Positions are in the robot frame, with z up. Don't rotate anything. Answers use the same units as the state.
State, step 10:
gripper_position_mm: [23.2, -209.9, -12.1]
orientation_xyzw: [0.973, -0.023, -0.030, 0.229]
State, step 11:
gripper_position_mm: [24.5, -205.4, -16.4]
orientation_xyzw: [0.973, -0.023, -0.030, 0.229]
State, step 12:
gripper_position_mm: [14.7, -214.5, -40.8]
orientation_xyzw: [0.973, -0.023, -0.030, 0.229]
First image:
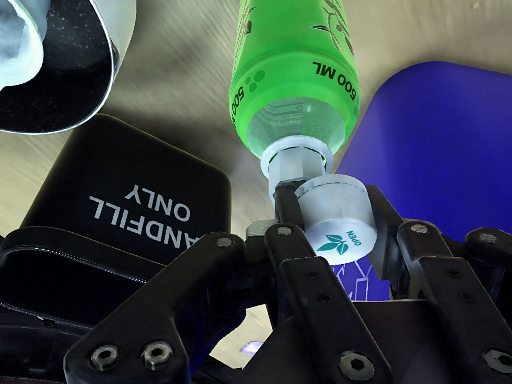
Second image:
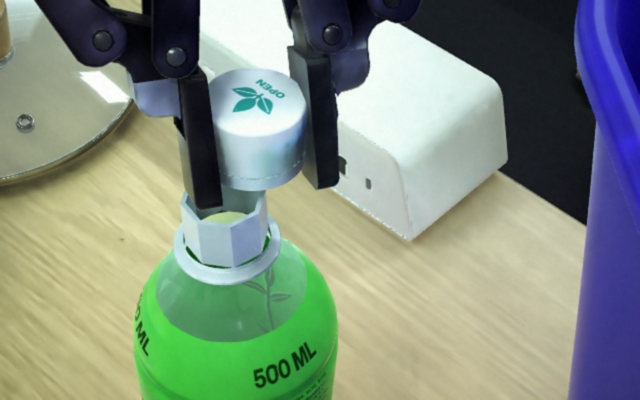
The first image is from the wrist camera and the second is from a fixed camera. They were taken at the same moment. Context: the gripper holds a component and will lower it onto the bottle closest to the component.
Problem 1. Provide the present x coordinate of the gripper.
14.7
